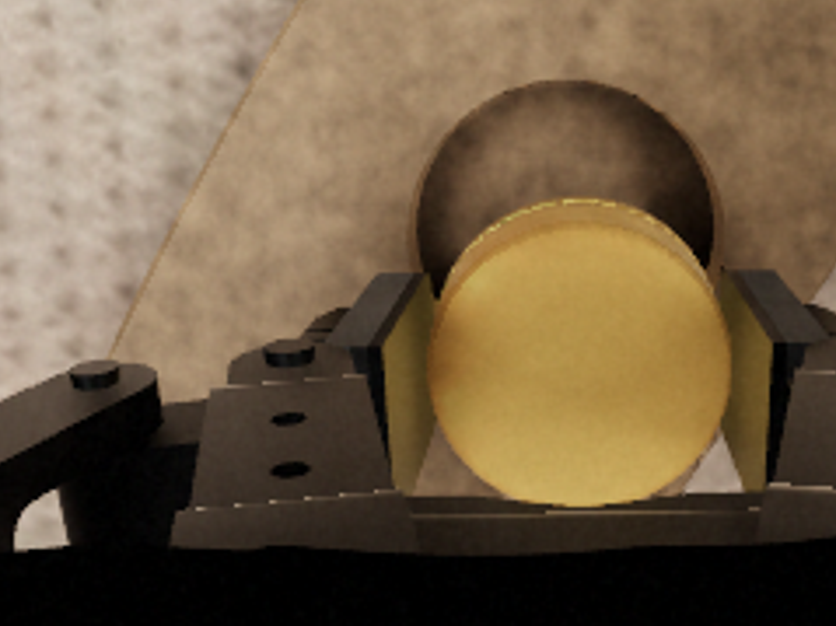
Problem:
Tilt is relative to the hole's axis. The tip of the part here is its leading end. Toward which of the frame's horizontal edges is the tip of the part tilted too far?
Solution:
Toward the top edge

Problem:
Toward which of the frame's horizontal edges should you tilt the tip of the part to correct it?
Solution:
Toward the bottom edge

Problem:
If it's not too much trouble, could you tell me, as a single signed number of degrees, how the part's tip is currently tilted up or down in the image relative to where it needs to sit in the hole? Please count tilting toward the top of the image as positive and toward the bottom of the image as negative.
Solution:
+4°

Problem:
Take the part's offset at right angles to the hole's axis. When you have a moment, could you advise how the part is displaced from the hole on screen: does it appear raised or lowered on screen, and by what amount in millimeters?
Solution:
Lowered, 13.1 mm

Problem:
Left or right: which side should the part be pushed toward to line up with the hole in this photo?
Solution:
left

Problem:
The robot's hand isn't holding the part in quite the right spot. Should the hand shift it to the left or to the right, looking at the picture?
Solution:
It should shift it to the left.

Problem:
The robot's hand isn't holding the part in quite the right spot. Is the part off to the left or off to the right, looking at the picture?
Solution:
It's off to the right.
